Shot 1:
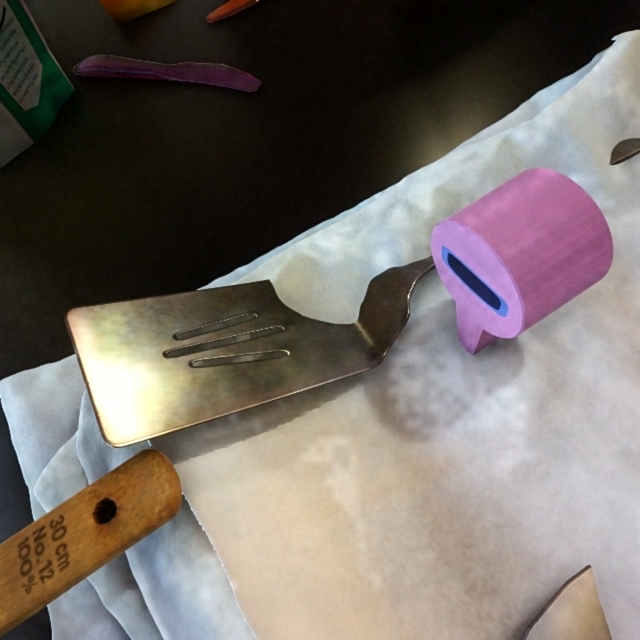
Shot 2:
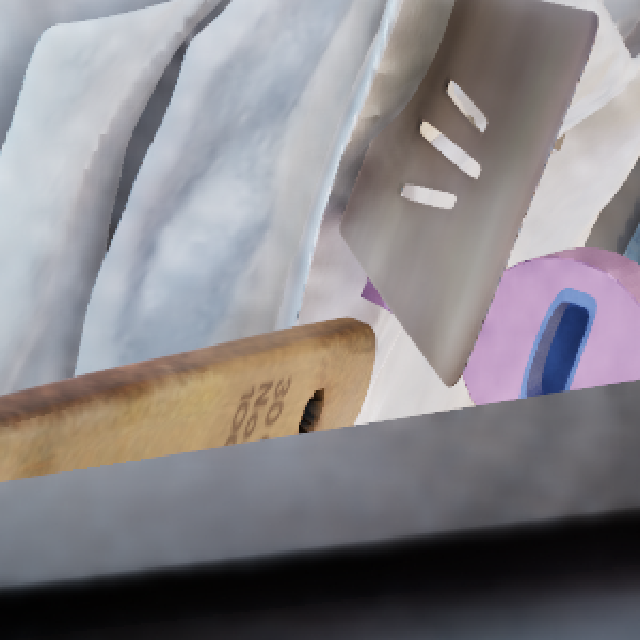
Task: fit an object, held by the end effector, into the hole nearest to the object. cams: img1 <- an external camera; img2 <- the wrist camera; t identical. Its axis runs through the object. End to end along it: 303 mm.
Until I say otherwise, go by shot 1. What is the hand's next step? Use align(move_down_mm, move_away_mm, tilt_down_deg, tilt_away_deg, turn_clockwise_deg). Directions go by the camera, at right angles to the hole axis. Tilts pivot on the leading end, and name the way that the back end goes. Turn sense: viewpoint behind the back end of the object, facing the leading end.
align(0.3, -10.4, -1, -2, 0)
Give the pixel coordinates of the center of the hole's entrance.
(472, 281)
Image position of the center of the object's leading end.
(173, 473)
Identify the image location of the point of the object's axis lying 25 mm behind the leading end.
(96, 524)
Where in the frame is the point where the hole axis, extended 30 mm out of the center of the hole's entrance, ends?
(388, 335)
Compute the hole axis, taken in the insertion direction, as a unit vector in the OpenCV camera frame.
[0.84, -0.53, 0.13]
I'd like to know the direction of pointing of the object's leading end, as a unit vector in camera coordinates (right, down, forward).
[0.83, -0.54, 0.10]
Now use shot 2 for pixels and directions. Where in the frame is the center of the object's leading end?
(346, 386)
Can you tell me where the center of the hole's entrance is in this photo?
(555, 356)
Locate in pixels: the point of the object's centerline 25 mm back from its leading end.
(275, 411)
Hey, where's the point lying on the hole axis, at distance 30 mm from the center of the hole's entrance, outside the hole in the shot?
(518, 376)
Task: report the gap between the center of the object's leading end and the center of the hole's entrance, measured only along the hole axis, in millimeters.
102.6
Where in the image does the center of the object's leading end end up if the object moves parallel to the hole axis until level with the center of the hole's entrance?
(520, 315)
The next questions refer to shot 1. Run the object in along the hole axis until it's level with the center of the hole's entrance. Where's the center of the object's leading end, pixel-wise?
(459, 288)
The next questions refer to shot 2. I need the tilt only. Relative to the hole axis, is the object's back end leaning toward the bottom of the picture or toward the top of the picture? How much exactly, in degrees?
1 degree up
